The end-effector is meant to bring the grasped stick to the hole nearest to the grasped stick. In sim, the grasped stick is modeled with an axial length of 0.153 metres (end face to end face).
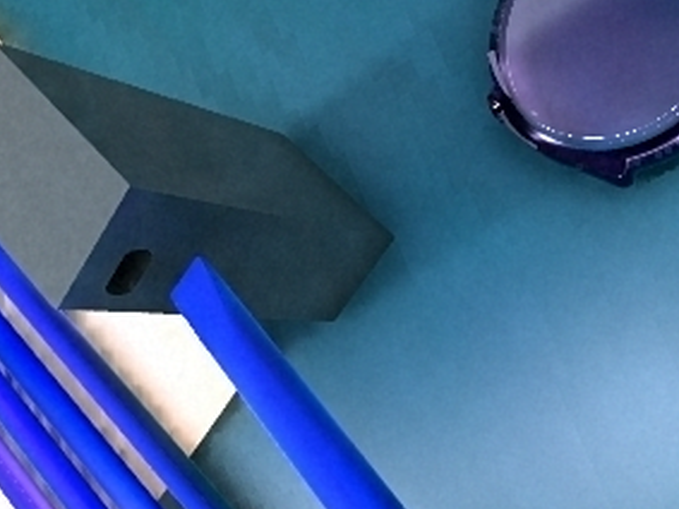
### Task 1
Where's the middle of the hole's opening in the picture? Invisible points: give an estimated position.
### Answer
x=129, y=272

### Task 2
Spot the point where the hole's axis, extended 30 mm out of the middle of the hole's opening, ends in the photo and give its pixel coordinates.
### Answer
x=247, y=402

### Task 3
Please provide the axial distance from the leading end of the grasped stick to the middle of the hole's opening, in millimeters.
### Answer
7

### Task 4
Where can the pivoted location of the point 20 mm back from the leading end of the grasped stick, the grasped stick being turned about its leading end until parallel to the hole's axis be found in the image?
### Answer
x=266, y=361

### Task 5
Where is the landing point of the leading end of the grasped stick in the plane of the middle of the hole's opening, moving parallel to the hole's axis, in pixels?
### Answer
x=157, y=246

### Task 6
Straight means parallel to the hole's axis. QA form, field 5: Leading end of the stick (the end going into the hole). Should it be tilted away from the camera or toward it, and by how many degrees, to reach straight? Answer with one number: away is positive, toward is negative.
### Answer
-6.5°

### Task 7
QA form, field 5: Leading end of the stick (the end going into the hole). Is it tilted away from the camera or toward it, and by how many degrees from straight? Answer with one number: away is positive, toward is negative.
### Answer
6.5°

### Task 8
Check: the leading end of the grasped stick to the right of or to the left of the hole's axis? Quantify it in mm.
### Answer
6 mm right

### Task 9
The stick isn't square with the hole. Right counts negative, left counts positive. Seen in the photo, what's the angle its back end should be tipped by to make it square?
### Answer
-4.6°

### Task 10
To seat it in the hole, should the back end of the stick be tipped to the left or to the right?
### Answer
right

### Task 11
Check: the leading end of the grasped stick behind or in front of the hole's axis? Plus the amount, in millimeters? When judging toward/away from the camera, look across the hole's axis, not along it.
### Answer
0 mm
